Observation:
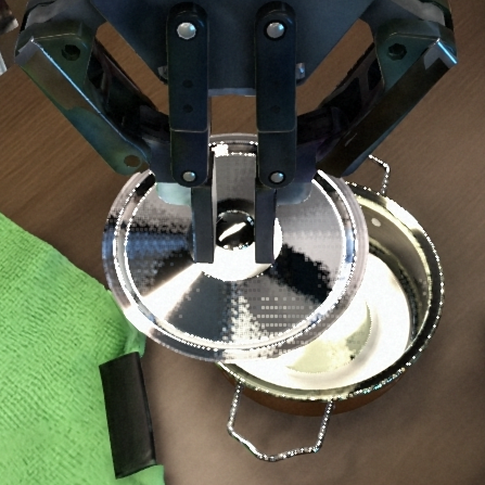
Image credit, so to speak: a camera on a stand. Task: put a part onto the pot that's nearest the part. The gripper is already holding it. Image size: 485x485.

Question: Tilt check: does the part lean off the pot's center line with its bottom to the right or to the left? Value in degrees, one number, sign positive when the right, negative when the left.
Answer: -2
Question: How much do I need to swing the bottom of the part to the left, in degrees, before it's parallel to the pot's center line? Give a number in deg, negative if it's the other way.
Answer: -2
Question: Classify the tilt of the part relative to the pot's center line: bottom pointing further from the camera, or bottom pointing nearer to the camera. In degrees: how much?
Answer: 2 degrees further
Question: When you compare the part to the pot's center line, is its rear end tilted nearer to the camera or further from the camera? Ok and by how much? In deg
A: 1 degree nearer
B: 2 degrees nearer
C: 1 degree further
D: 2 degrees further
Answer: B
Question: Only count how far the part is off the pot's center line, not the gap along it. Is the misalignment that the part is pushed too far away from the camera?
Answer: Yes
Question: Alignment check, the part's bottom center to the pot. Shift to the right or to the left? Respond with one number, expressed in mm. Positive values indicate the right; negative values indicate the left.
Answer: +29.1
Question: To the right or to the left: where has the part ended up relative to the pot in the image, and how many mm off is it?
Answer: To the left, 29.1 mm
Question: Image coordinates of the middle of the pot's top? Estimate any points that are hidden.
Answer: (313, 283)
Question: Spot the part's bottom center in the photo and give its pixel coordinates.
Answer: (234, 245)
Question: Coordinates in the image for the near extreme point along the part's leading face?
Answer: (236, 363)
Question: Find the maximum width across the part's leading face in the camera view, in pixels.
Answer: 261
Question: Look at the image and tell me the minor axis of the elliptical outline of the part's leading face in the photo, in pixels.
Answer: 225
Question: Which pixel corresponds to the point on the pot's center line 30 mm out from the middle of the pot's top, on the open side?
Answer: (313, 241)
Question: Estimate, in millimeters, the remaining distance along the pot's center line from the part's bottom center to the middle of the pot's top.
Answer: 25.0 mm
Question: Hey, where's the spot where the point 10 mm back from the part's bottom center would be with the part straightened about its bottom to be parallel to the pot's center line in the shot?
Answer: (233, 230)
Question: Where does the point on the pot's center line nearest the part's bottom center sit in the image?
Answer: (313, 249)
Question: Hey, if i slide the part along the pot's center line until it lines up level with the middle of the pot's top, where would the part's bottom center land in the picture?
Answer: (237, 279)
